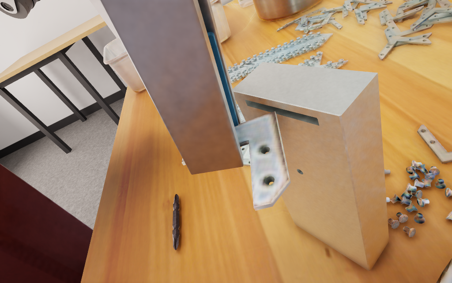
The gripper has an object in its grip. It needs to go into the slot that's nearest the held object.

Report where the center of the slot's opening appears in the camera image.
(277, 111)
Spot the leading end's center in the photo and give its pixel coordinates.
(275, 112)
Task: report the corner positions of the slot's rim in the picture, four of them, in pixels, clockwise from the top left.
(244, 99), (317, 118), (319, 125), (247, 105)
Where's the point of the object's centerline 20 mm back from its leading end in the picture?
(247, 144)
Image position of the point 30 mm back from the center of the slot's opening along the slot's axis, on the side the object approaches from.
(231, 158)
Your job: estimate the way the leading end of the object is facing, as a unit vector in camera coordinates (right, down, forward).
[0.65, -0.69, 0.31]
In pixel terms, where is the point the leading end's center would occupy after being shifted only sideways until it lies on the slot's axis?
(276, 112)
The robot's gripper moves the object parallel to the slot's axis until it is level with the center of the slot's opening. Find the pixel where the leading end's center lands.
(277, 110)
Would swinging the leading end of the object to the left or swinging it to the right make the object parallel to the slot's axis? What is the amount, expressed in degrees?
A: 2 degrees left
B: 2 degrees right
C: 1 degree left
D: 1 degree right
B
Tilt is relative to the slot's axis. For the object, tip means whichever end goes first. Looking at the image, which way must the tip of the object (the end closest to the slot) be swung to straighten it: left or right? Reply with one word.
right
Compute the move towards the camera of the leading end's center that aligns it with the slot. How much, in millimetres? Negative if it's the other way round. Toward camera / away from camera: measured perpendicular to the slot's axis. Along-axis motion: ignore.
0.1
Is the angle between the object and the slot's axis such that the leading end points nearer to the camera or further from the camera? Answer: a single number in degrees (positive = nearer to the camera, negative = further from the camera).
0
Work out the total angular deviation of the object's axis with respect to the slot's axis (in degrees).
2
